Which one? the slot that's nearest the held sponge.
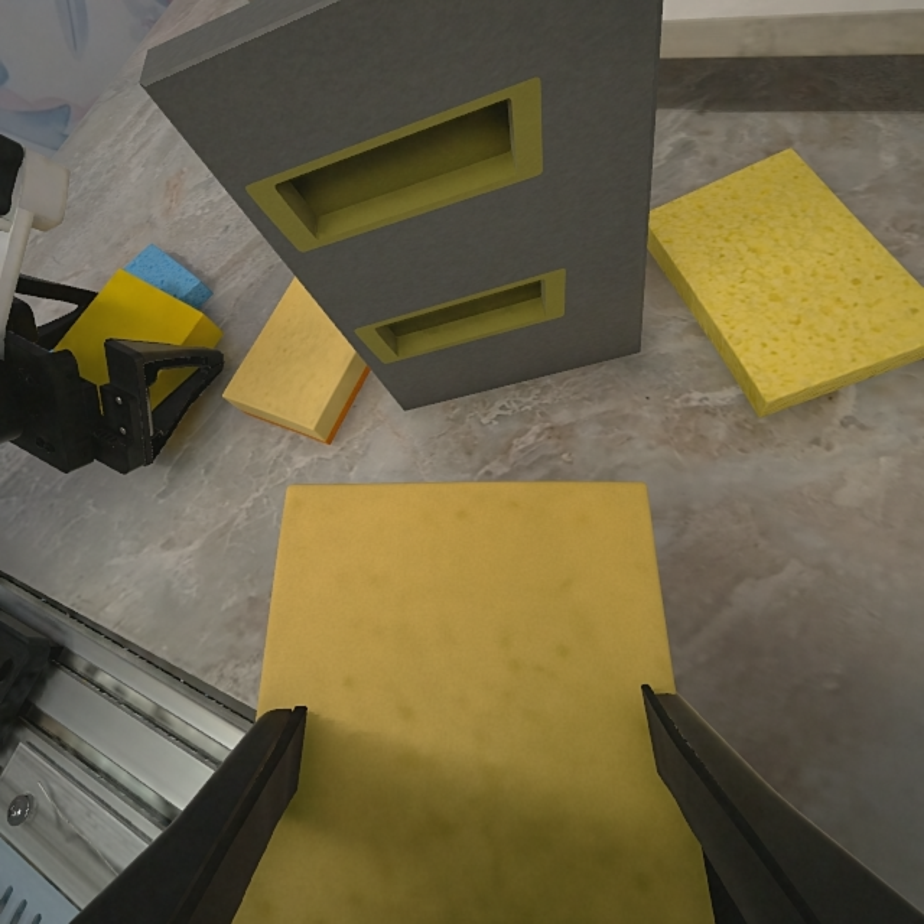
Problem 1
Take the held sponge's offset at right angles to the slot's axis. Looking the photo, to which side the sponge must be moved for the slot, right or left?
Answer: Left

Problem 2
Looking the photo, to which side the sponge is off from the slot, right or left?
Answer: Right

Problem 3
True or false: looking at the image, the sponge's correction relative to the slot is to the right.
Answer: False

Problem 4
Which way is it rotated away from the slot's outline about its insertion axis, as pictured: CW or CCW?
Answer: CW

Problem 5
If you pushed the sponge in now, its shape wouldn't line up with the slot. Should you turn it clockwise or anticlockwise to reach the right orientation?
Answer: Turn it anticlockwise.

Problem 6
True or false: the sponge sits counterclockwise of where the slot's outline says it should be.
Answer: False.

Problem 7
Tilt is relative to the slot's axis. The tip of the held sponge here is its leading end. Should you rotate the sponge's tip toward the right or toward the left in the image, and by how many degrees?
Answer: Toward the left, 6°

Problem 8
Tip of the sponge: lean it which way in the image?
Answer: Left

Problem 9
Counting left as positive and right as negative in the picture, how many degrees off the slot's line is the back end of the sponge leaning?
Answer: 6°
